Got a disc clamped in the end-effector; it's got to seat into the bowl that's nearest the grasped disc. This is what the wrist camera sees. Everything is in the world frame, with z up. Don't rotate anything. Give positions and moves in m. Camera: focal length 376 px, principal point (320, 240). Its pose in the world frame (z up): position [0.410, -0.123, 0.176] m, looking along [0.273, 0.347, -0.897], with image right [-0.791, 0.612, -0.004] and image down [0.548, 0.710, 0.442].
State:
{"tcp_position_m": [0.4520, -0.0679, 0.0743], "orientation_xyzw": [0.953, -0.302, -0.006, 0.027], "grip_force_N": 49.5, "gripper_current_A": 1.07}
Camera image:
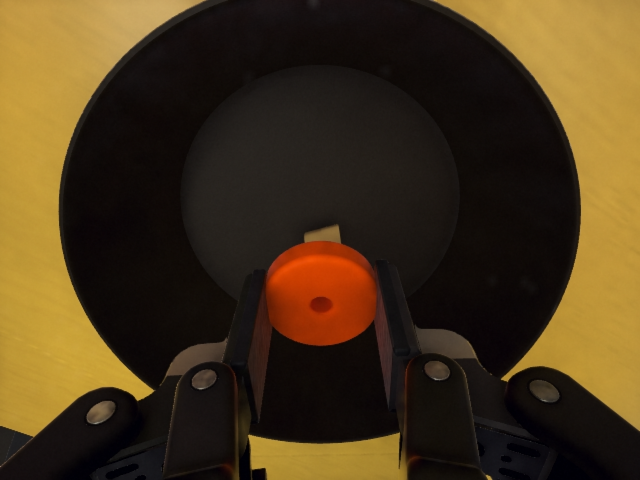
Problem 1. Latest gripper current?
1.07 A
